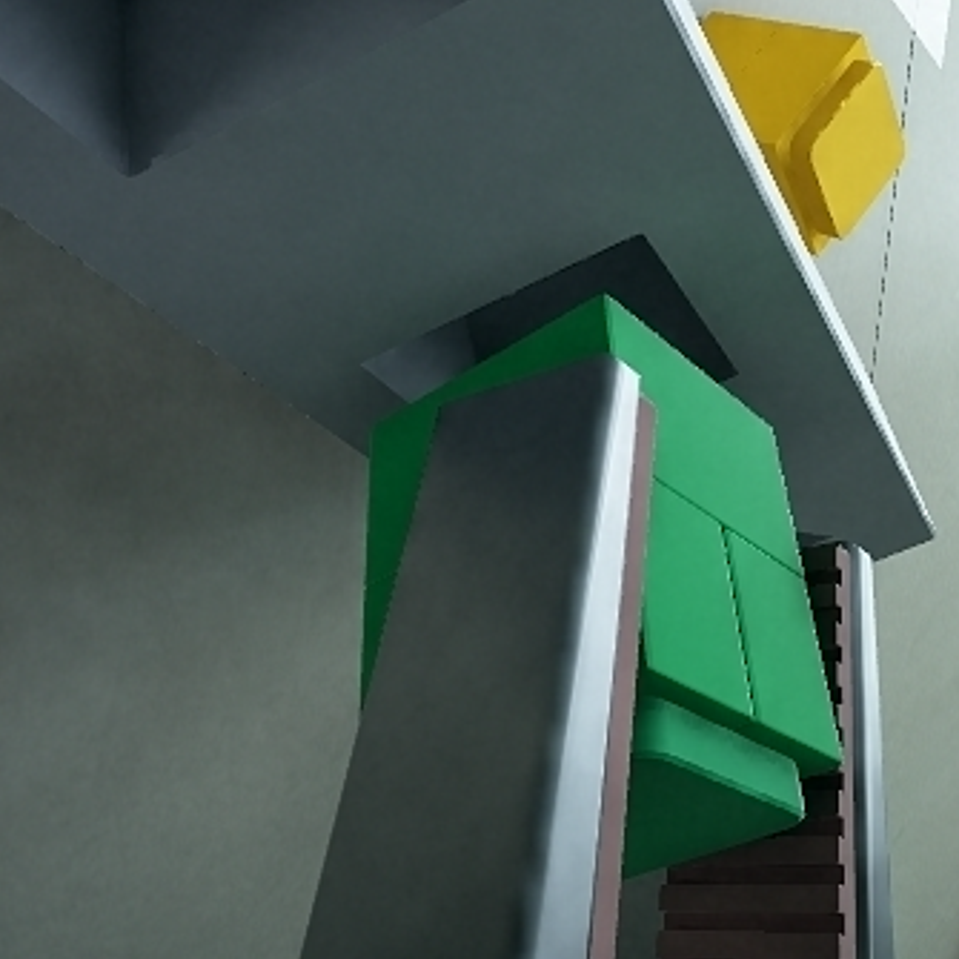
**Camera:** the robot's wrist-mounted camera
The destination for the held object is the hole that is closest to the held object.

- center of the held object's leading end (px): [577, 428]
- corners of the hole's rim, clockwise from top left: [359, 363], [642, 231], [739, 374], [501, 477]
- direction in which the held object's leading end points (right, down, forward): [-0.09, -0.78, 0.62]
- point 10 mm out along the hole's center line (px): [583, 444]
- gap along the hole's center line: 7.6 mm
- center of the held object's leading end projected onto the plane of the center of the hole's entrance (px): [562, 371]
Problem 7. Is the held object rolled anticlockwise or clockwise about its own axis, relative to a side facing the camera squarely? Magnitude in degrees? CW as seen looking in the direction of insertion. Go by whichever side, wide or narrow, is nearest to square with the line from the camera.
anticlockwise, 35°
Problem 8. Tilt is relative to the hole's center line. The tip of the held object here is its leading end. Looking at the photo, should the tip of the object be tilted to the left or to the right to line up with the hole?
To the left.
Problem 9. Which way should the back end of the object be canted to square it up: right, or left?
It should be canted right.
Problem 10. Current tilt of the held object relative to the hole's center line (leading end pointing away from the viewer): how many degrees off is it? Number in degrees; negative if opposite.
5
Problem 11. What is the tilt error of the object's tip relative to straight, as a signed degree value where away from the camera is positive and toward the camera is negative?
+5°
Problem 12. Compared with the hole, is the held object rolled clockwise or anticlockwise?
anticlockwise
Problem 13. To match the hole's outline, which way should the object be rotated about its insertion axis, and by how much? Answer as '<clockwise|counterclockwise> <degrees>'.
clockwise 13
